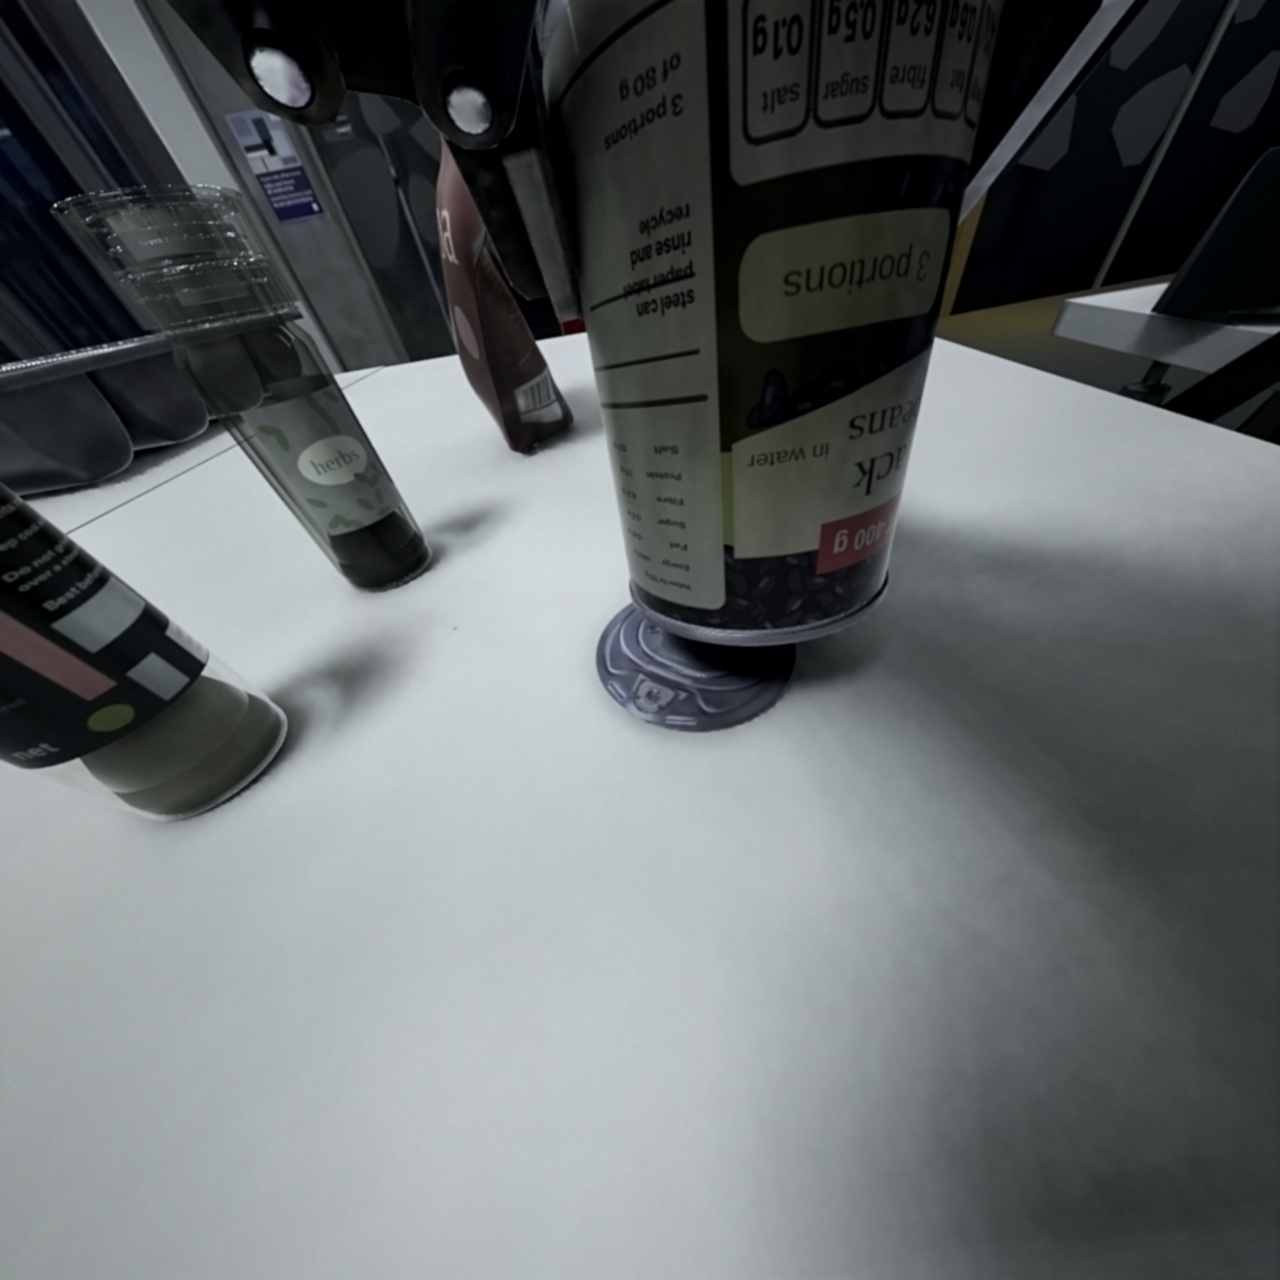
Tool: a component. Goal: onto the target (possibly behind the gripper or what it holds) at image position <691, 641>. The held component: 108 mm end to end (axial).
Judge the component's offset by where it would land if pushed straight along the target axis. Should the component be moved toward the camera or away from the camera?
toward the camera
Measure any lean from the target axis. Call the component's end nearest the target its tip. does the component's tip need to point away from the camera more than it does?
yes
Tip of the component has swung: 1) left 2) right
2
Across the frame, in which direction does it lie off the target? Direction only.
right
